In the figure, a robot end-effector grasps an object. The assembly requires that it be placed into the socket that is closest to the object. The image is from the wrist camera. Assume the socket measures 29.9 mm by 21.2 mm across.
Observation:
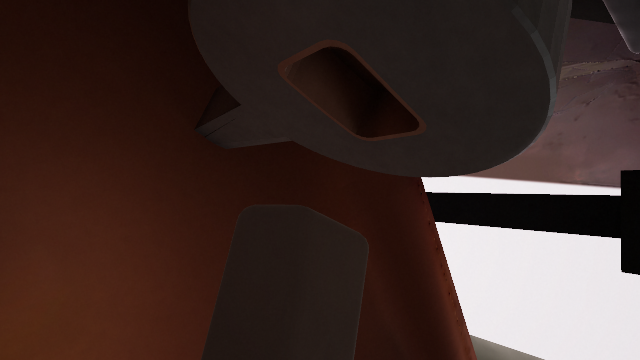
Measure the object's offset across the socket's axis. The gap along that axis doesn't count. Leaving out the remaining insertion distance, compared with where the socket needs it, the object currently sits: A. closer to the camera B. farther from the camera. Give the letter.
B

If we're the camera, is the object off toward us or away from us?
away from us

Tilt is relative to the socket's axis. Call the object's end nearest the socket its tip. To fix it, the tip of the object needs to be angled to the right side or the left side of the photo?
It needs to be angled to the right side.
